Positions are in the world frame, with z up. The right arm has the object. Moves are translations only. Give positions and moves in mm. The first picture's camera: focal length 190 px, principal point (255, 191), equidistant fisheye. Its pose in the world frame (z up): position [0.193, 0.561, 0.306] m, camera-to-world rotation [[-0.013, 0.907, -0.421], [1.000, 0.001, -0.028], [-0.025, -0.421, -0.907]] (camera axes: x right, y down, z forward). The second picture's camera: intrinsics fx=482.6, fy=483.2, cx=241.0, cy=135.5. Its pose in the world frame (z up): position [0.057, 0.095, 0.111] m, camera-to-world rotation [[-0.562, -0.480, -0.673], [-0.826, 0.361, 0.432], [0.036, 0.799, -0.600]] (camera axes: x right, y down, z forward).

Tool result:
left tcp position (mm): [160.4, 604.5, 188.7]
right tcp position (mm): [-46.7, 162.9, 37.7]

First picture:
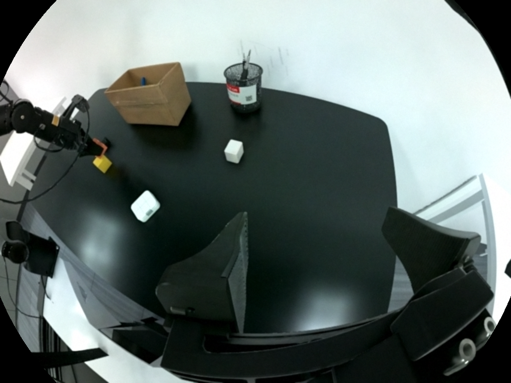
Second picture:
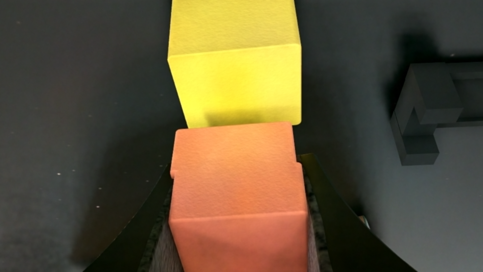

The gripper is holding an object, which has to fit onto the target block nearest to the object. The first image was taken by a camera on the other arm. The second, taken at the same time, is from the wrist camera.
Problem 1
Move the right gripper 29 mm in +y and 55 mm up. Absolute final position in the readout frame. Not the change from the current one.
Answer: [-46.7, 191.9, 92.7]
